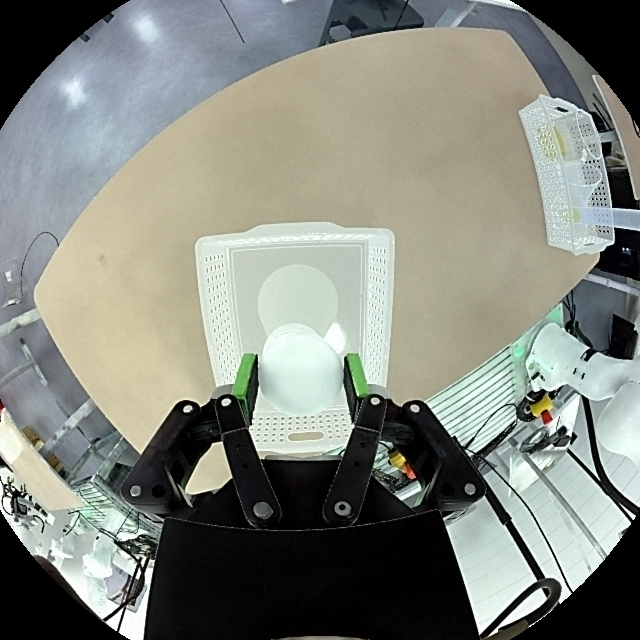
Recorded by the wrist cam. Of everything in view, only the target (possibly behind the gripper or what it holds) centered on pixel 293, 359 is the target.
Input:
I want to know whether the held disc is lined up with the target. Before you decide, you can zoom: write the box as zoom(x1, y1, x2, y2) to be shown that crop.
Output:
zoom(210, 270, 370, 430)
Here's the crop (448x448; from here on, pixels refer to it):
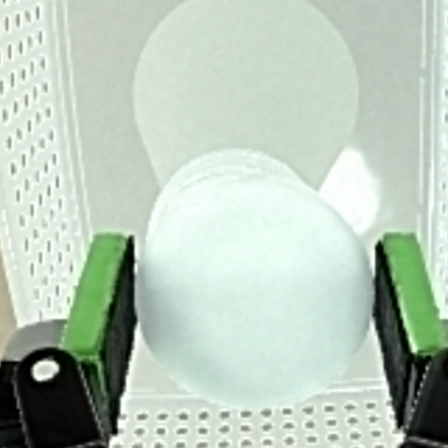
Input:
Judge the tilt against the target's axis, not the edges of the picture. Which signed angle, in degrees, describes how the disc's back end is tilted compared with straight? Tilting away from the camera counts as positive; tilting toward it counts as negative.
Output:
-17.5°
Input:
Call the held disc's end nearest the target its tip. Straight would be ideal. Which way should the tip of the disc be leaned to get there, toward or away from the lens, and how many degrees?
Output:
Toward the lens, 17.5°
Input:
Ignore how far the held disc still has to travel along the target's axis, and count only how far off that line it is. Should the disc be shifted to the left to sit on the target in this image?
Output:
Yes
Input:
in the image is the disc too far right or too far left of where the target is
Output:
too far right
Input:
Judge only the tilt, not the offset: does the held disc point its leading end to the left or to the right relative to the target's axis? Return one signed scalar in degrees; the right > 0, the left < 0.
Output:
0.9
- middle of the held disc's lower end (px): (254, 286)
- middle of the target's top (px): (235, 251)
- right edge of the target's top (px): (325, 255)
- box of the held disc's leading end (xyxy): [141, 173, 366, 392]
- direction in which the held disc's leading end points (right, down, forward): [-0.07, 0.00, 1.00]
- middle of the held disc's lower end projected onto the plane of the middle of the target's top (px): (254, 254)
